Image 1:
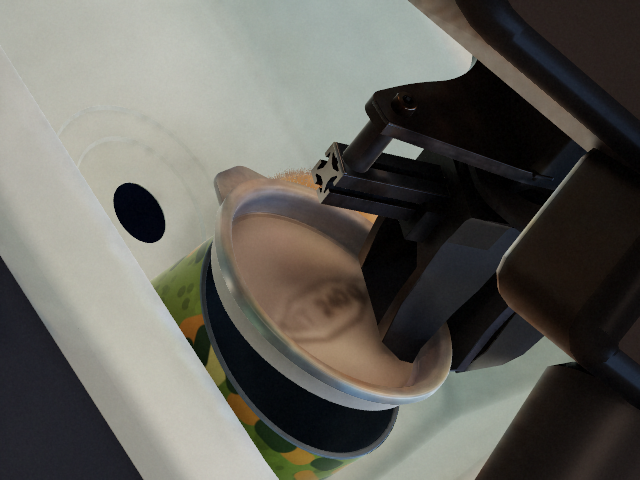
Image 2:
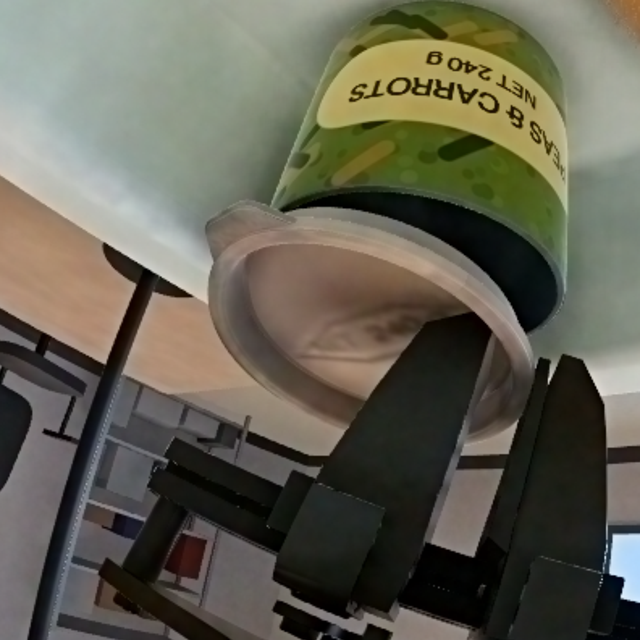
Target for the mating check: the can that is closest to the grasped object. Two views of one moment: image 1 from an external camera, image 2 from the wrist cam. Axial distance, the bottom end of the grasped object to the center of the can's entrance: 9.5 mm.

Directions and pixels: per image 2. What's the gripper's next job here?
Swing the grasped object's tail end 7 degrees to the right and 11 degrees further from the camera, pivoting on its leading end. Shift the grasped object 5 mm to the right. Then push it straight in.
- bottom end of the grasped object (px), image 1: x=315, y=310
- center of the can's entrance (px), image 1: x=304, y=335
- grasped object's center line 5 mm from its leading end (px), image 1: x=327, y=296
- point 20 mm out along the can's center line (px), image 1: x=361, y=297
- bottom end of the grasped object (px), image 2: x=375, y=323
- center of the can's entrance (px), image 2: x=408, y=286
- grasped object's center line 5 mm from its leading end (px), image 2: x=367, y=343
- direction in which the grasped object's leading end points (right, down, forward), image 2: [0.26, -0.71, 0.65]
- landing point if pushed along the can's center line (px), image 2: x=384, y=282
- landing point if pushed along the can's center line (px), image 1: x=288, y=327
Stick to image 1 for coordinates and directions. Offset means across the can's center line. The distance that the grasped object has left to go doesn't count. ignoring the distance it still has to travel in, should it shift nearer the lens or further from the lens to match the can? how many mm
further from the lens, 4 mm
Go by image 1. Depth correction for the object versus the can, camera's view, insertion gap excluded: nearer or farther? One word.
farther
